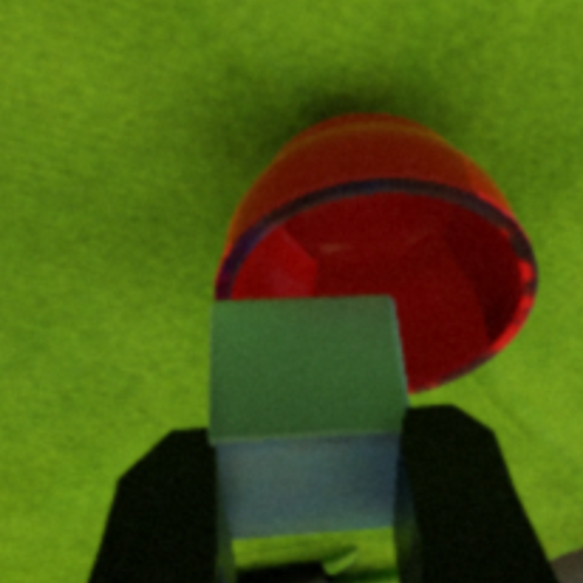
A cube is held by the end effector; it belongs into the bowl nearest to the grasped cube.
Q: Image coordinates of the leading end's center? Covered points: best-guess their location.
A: [305, 351]
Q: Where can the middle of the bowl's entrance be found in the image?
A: [380, 305]
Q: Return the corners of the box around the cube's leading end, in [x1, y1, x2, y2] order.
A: [209, 291, 393, 405]
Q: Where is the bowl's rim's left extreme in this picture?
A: [232, 319]
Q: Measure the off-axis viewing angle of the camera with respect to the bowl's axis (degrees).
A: 48
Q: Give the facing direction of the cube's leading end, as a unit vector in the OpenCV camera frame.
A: [-0.15, -0.78, 0.60]
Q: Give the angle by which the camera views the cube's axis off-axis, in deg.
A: 49
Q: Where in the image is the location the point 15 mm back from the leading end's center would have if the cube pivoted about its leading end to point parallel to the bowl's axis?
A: [311, 437]
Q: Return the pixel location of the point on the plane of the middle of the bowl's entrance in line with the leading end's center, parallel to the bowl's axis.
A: [303, 320]
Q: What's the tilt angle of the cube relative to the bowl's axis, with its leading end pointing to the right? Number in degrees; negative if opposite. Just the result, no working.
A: 0
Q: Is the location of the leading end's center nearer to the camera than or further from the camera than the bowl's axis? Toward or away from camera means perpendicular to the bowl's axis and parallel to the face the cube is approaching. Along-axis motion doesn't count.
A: further
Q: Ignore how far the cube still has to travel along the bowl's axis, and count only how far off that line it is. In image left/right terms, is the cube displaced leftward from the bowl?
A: Yes
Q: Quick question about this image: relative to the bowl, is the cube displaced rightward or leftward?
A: It's displaced leftward.
